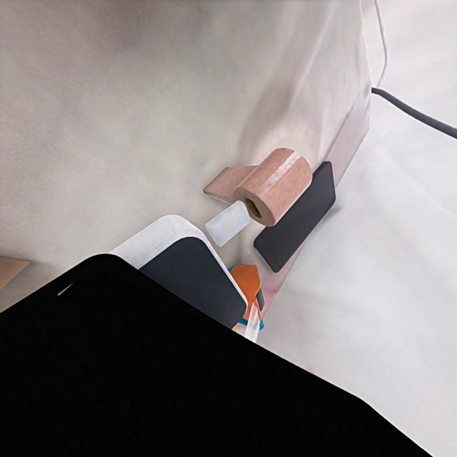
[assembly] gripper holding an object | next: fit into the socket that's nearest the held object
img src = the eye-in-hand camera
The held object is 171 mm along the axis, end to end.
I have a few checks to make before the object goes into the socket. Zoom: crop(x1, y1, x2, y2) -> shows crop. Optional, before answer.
crop(140, 160, 290, 310)
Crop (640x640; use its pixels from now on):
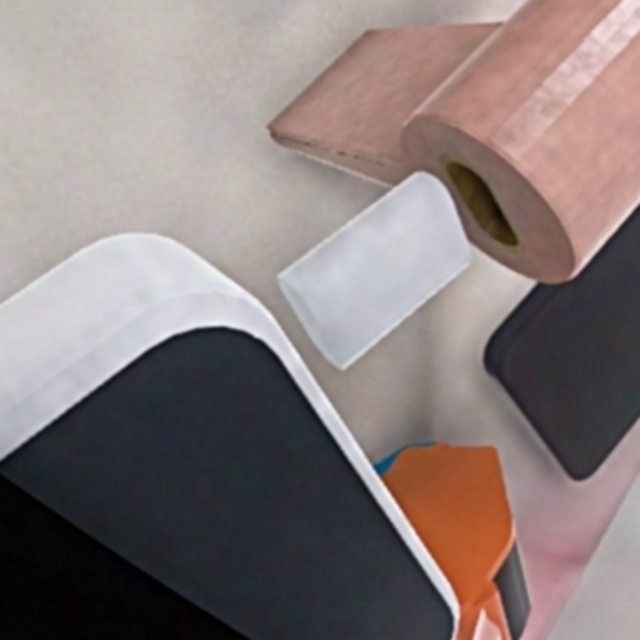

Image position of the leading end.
(443, 219)

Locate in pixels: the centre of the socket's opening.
(482, 205)

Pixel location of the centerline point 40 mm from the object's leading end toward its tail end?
(181, 432)

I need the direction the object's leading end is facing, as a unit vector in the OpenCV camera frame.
[0.74, -0.61, 0.30]

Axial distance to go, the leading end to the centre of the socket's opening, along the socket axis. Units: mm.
5 mm

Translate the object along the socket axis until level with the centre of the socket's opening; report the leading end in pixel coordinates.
(469, 192)

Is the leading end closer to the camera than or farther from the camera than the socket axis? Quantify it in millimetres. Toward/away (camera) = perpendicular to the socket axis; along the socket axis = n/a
0 mm

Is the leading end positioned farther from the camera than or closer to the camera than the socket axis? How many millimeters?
0 mm

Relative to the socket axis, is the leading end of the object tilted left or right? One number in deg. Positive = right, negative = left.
7

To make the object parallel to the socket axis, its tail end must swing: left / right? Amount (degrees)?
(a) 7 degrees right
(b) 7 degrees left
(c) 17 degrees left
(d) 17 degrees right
a

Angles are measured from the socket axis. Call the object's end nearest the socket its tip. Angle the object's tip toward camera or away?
toward

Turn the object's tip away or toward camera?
toward
